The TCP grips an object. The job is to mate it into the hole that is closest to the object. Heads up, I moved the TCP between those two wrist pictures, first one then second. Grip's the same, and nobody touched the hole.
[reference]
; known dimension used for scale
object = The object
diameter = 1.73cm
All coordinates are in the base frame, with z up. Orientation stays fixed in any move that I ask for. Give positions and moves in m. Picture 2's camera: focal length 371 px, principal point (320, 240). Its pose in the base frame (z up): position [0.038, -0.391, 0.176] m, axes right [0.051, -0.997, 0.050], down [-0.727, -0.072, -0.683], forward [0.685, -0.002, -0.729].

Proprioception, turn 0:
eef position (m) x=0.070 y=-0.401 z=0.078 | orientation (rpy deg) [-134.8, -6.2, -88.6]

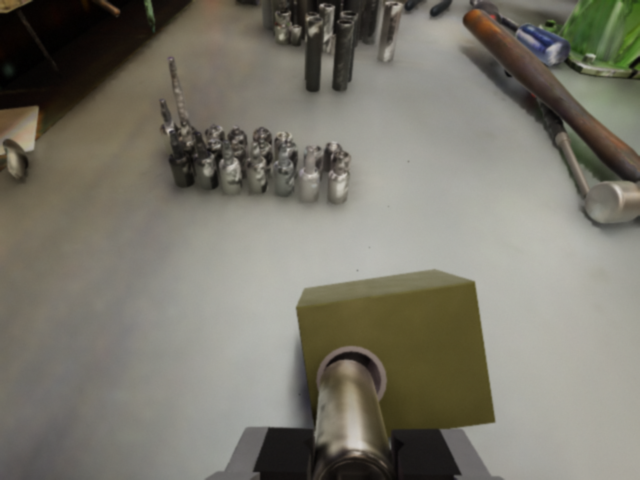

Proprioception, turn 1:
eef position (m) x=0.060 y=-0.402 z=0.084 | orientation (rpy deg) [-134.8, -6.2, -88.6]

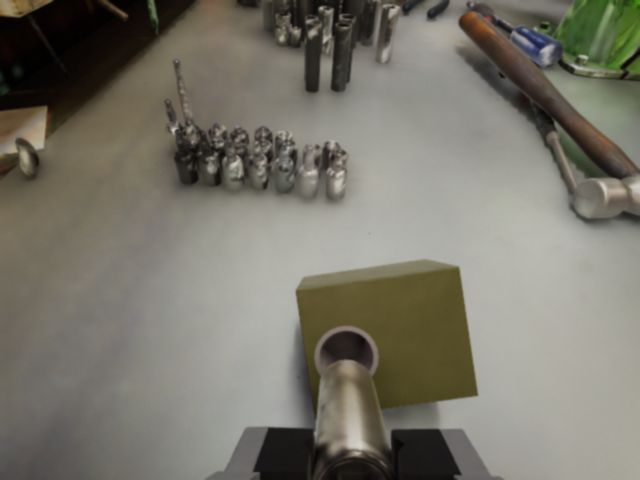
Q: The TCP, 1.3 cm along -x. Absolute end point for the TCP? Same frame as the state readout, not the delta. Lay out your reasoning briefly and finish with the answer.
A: Now at x=0.060 y=-0.402 z=0.084
Move by x=-0.013 y=0.000 z=0.000
x: 0.060 - 0.013 = 0.047
y: -0.402 + 0.000 = -0.402
z: 0.084 + 0.000 = 0.084
=> x=0.047 y=-0.402 z=0.084
